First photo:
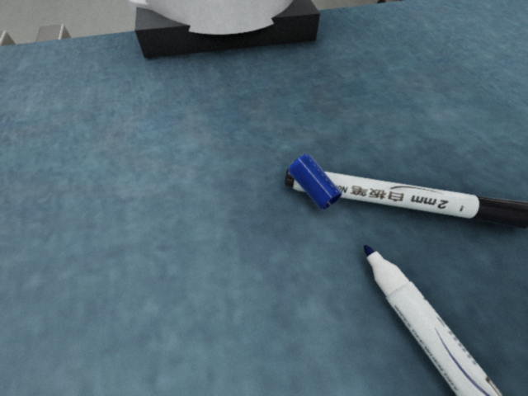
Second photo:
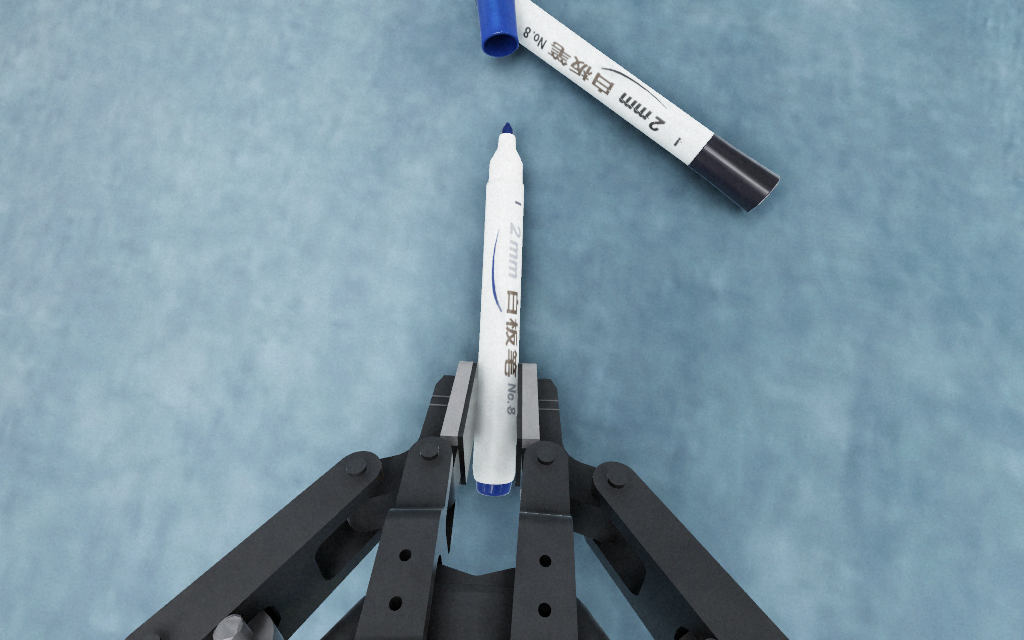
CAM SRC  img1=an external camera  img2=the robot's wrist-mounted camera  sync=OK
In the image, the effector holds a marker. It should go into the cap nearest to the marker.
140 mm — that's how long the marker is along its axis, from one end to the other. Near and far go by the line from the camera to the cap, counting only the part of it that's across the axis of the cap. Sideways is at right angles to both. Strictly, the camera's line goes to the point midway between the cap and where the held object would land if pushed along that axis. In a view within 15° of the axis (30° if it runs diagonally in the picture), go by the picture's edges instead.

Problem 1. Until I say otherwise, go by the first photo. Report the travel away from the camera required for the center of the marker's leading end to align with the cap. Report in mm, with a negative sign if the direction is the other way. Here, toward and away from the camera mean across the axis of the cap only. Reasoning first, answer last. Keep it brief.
The first photo: leading end at (364, 245), cap at (331, 201)
The second photo: leading end at (507, 123), cap at (500, 45)
Let g be the gap along the axis, d the offset away from the first photo's camera, and s the offset to the right in the first photo
s ≈ -1.8 mm
In the first photo it looks 28.9 mm out along the axis: 0.98 g + 0.21 d = 28.9
In the second photo it looks -0.3 mm across the axis (right is positive): 0.49 d + 0.87 s = -0.3
Solving: g = 28.9 mm, d = 2.6 mm
Final answer: -2.6
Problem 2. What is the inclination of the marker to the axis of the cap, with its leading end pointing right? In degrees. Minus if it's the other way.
+3
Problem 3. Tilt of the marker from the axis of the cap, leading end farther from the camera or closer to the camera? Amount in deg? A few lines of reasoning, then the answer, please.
If it were straight, the marker would be seen about 88° from end-on
It's seen about 78° from end-on
Its tail end leans 88 - 78 = 10° closer to the camera, so its leading end points farther from the camera
Final answer: 10° farther
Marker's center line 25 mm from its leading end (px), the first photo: (396, 287)
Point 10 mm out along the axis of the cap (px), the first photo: (343, 215)
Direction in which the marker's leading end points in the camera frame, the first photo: [-0.44, -0.74, 0.51]
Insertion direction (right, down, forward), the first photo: [-0.56, -0.75, 0.36]
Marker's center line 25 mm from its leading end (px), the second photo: (505, 183)
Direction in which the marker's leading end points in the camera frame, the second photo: [0.03, -0.99, 0.13]
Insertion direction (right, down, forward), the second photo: [-0.10, -0.99, 0.00]
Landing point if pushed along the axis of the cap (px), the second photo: (500, 50)
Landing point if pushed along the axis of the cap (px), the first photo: (329, 204)
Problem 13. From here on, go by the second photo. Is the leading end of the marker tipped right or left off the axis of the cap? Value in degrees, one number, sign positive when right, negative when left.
+8
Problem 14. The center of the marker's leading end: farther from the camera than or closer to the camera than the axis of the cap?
Farther
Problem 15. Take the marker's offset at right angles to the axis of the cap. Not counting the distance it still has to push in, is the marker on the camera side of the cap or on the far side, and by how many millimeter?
On the far side, 3.1 mm.
